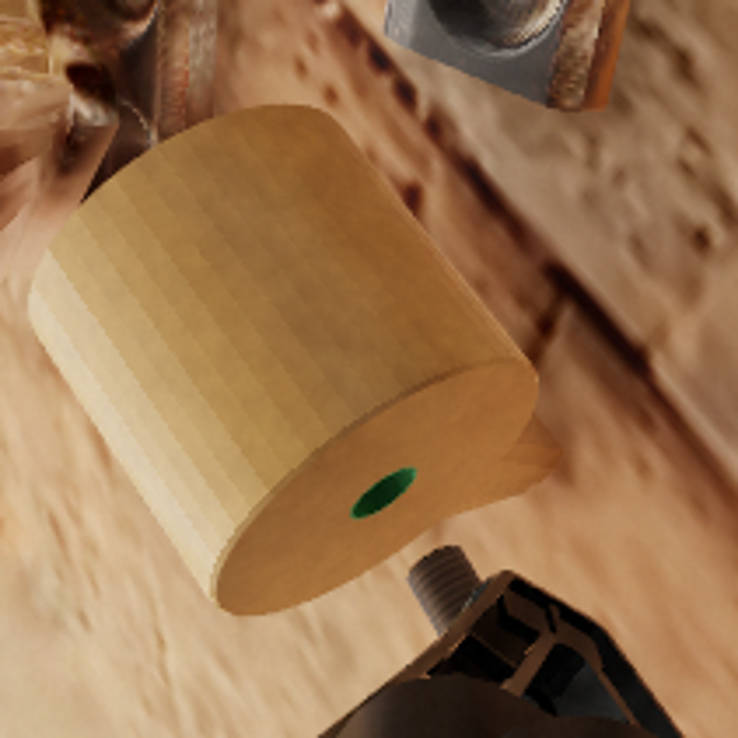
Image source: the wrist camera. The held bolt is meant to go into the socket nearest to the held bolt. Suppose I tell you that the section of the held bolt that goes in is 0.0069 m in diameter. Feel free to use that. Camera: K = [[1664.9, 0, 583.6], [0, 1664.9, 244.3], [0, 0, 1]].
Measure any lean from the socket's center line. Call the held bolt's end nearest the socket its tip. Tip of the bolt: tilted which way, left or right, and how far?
4.9° to the right
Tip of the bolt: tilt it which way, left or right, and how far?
4.9° to the left
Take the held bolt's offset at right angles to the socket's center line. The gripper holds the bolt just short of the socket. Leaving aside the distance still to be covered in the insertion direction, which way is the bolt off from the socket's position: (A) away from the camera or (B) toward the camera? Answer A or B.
A
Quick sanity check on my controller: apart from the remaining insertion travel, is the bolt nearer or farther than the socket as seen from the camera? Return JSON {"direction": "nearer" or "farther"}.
{"direction": "farther"}
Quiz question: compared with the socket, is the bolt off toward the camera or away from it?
Away from it
